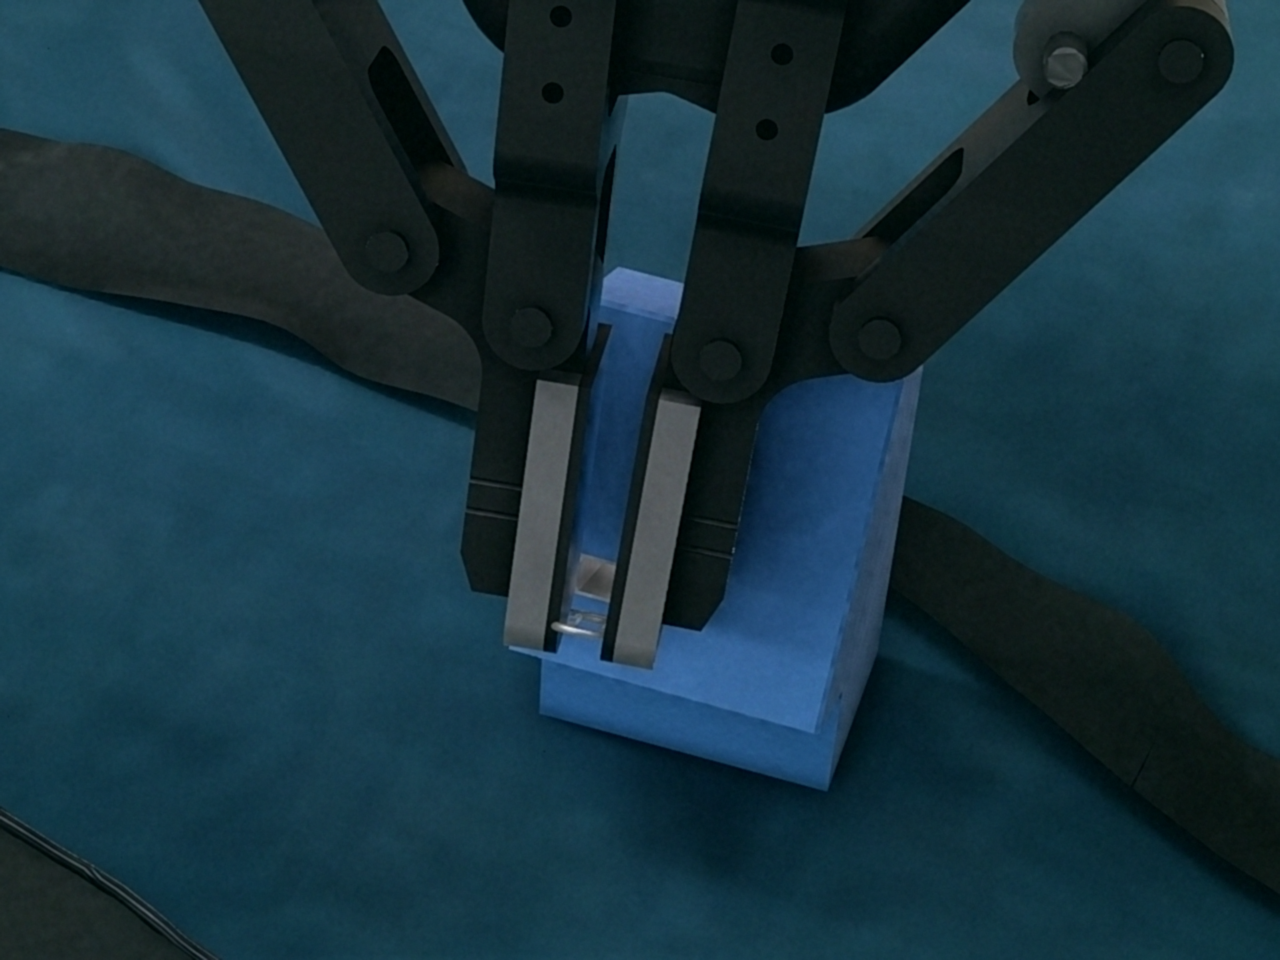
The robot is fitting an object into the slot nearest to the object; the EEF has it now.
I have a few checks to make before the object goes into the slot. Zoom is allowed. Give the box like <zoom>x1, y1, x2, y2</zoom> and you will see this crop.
<zoom>480, 530, 720, 770</zoom>
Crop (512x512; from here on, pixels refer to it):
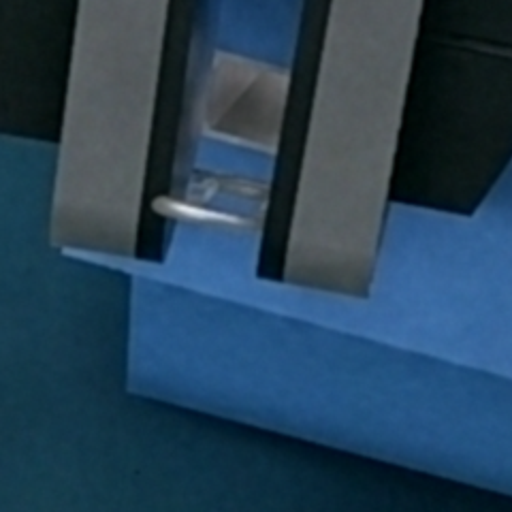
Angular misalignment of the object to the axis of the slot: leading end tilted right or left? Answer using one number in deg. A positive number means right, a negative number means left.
-8.9
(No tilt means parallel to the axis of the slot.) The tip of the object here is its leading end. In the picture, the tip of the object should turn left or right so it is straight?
right
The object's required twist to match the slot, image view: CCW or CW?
CW
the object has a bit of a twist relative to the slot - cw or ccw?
ccw
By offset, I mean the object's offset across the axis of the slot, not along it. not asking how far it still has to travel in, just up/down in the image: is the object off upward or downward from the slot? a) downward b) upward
a
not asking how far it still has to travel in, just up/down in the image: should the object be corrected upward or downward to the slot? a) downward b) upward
b
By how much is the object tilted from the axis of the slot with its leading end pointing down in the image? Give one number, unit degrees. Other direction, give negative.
12.0
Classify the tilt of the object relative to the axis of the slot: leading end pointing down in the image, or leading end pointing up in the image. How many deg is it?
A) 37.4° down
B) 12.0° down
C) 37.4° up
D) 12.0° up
B
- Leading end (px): (245, 184)
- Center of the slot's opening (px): (295, 115)
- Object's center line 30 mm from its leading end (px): (211, 217)
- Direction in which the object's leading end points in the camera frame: [0.05, -0.02, 1.00]
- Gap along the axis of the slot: 0.011 m
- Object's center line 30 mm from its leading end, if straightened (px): (129, 322)
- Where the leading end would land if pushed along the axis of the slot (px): (283, 138)
